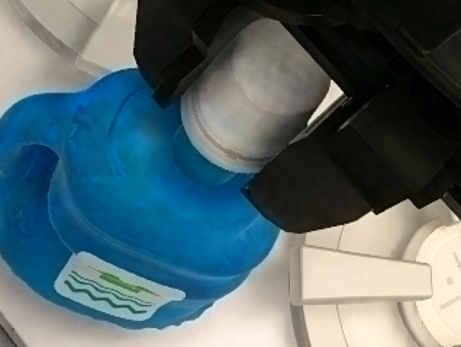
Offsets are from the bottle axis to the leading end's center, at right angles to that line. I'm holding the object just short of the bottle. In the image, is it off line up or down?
up

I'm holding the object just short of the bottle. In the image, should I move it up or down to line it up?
down

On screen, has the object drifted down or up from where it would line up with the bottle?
Up

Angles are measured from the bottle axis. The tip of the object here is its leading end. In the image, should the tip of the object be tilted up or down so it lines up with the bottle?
up

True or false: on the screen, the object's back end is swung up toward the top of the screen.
True

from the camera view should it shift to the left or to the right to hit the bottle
to the left

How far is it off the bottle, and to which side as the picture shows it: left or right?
2.5 mm to the right

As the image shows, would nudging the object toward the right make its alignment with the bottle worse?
Yes

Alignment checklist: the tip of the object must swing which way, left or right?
left
